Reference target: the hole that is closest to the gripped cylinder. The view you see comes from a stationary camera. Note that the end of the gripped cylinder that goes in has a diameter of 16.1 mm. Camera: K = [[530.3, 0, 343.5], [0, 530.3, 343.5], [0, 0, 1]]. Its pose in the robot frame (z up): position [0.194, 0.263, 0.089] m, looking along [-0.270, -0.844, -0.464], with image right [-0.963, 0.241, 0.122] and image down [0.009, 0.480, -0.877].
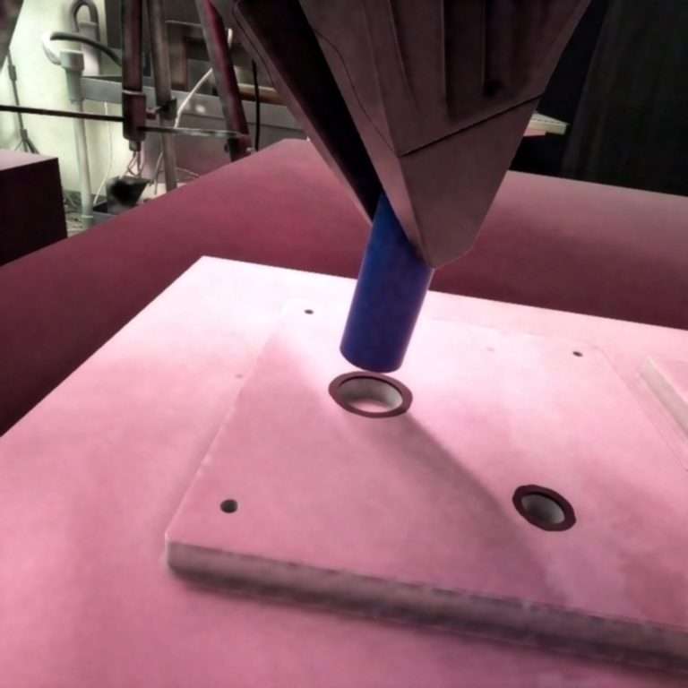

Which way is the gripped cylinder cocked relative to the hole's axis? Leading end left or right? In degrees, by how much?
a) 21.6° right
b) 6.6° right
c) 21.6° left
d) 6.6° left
d
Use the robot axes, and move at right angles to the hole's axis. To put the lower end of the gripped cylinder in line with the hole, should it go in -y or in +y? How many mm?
-y, 1 mm
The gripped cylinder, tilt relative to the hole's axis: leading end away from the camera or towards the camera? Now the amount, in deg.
Away, 1.3°
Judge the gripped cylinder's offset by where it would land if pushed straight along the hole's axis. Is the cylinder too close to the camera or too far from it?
Too close
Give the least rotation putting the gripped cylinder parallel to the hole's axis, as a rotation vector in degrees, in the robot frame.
[4, 6, 0]
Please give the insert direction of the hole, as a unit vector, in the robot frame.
[0.00, 0.00, -1.00]
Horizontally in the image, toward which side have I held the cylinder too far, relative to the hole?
The left.
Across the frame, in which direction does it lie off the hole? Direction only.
left
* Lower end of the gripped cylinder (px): (370,355)
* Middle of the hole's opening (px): (370,393)
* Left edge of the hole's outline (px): (338,387)
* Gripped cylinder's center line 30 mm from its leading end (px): (405,242)
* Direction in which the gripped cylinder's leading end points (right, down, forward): [-0.23, 0.84, 0.49]
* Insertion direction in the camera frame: [-0.12, 0.88, 0.46]
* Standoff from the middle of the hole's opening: 12 mm
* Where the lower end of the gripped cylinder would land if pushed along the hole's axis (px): (363,396)
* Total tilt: 6.8°
